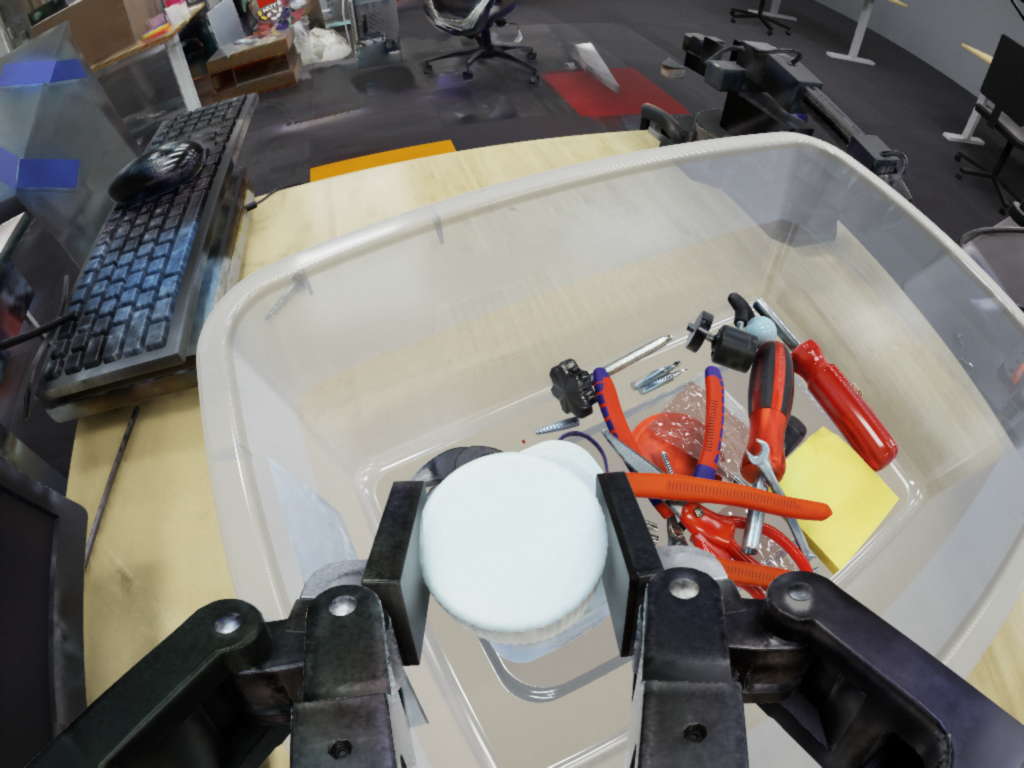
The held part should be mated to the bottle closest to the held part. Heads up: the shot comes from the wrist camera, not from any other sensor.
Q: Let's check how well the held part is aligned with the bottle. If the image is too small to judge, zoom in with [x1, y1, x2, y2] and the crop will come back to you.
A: [280, 368, 680, 768]
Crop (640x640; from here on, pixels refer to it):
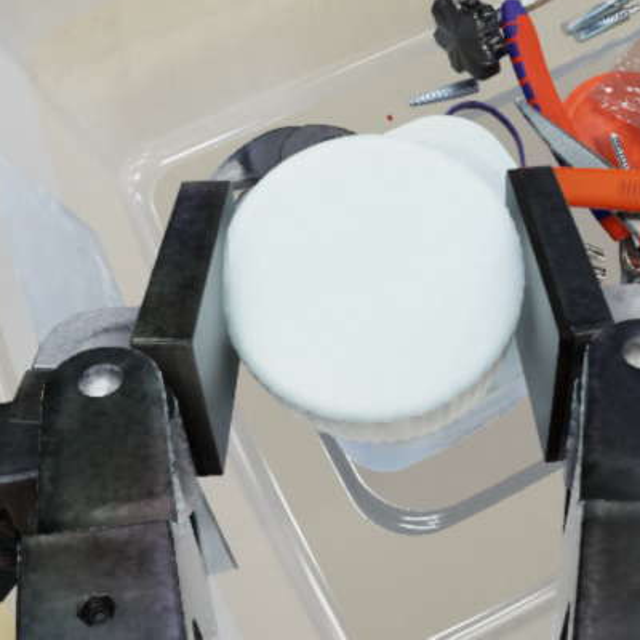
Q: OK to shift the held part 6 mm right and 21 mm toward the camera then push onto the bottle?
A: Not yet. That move goes the wrong way. Swing the held part's top 4° right, pivoting on its leading end. Shift the held part 6 mm right and 21 mm away from the camera. Then push it straight on.
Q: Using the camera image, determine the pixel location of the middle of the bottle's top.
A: (428, 211)
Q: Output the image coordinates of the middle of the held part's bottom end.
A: (377, 310)
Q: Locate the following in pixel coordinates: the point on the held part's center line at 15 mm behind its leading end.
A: (371, 280)
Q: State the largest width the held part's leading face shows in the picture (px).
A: 271 px
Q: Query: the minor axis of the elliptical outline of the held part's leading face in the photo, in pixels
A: 255 px
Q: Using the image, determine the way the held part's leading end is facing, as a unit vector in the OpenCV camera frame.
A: [0.06, 0.57, 0.82]
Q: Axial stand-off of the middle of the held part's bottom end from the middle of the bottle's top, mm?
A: 8 mm
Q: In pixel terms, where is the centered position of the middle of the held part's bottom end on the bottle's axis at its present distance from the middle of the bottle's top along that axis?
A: (432, 191)
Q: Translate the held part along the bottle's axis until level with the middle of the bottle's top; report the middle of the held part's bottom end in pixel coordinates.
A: (377, 324)
